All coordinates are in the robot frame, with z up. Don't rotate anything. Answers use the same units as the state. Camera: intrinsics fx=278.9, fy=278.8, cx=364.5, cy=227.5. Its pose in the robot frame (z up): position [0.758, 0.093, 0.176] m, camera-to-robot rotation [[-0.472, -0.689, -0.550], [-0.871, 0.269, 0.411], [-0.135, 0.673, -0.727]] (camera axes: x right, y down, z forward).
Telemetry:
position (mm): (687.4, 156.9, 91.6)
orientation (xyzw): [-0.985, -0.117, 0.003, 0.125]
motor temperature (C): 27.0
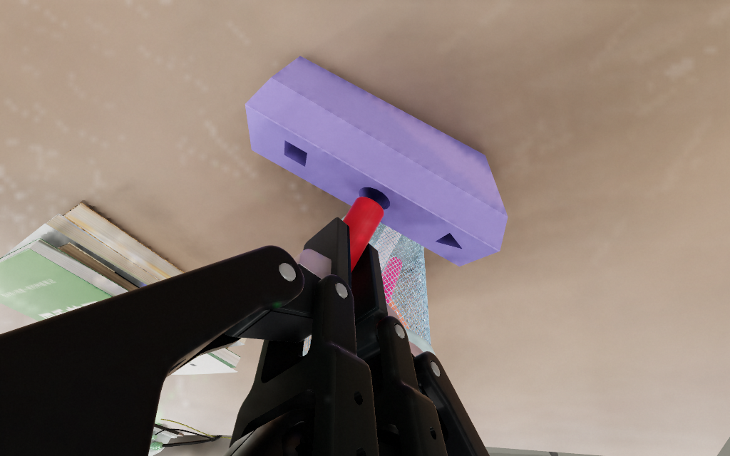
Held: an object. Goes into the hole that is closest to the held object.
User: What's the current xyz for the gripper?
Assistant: (687.4, 156.9, 91.6)
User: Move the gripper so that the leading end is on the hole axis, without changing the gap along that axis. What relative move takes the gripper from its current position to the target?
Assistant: (-1.5, 1.7, -0.9)
